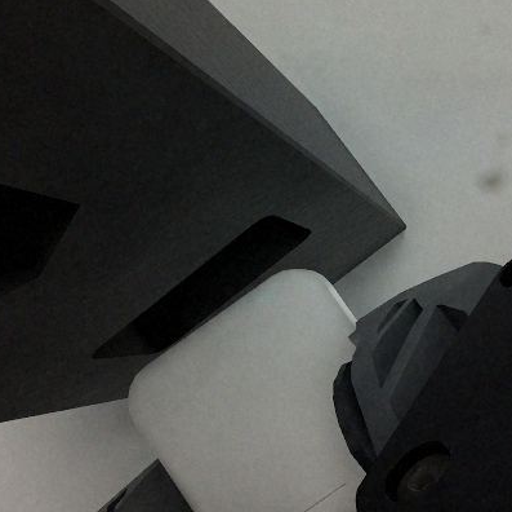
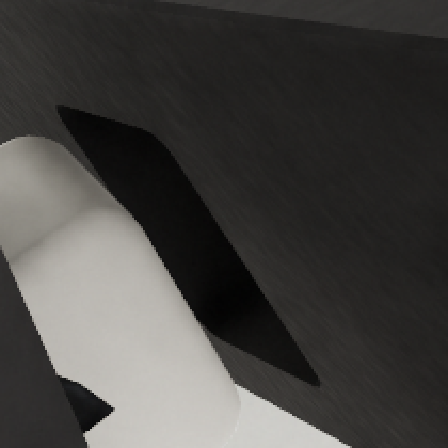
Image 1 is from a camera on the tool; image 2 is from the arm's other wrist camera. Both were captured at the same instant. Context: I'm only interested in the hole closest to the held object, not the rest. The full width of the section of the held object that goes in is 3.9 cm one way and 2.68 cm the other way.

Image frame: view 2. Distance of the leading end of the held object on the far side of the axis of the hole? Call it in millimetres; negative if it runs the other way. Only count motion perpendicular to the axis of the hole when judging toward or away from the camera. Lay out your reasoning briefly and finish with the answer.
View 2: leading end at (151,267), hole at (185,243)
View 1: leading end at (219,317), hole at (207,291)
Let g be the gap along the axis, d the offset away from view 2's camera, and s the offset downward in view 2
s ≈ -0.6 mm
In view 2 it looks 4.9 mm out along the axis: 0.96 g + 0.27 d = 4.9
In view 1 it looks -0.9 mm across the axis (right is positive): 0.74 d + 0.67 s = -0.9
Solving: g = 5.3 mm, d = -0.7 mm
=> -0.7

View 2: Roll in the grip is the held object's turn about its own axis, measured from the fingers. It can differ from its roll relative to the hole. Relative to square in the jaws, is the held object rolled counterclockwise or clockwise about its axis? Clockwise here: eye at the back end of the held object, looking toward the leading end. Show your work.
Across its leading end, its midline runs from (89,163) to (209,362)
Square in the fingers, that would run from (82,157) to (216,369)
So it's rolled about 7° clockwise
=> clockwise

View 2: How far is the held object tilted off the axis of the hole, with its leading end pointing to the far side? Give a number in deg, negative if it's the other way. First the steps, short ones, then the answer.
If it were straight, the held object would be seen about 76° from end-on
It's seen about 84° from end-on
Its back end leans 84 - 76 = 8° to the far side, so its leading end points to the near side
=> -8

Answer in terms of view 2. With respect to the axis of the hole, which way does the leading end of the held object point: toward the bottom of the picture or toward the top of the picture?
down

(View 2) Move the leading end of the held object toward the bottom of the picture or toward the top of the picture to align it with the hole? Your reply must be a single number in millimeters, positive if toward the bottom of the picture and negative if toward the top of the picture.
0.6

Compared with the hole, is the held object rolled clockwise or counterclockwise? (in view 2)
clockwise
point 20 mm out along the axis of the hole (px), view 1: (268,384)
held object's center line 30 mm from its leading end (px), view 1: (315,459)
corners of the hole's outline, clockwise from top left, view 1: (83,360), (267,212), (315,232), (161,353)
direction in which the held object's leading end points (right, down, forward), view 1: [-0.57, -0.81, 0.09]
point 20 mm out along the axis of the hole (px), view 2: (64,354)
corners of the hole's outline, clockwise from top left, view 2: (48,101), (158,133), (329,394), (206,332)
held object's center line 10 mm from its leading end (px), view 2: (83,316)
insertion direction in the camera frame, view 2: [0.73, -0.63, 0.27]
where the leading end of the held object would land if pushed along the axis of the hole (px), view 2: (183,239)
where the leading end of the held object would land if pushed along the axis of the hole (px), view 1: (203,294)

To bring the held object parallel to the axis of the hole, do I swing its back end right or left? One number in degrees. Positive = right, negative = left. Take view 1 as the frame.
-1
